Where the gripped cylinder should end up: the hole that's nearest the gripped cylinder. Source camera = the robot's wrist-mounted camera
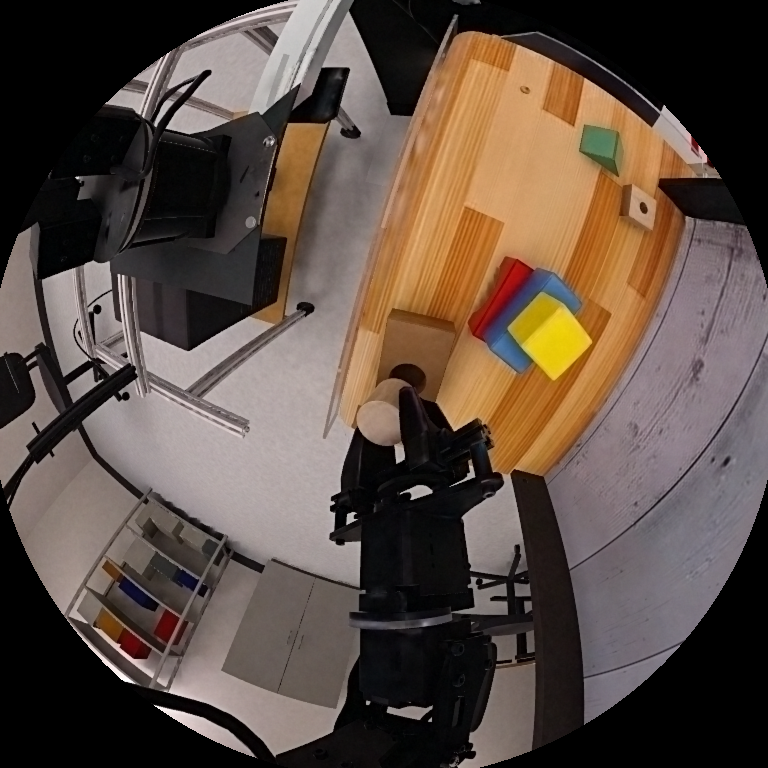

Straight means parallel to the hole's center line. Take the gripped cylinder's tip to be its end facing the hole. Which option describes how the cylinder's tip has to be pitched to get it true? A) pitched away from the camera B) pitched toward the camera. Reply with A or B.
B

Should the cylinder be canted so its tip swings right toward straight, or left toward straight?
Left

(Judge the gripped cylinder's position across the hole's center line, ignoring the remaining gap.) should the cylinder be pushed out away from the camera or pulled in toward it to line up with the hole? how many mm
pushed out away from the camera, 8 mm

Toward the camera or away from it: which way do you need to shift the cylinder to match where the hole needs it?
Away

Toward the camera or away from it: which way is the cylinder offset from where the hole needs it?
Toward

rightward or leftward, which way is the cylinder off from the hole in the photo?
leftward

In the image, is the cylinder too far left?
Yes

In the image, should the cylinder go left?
No
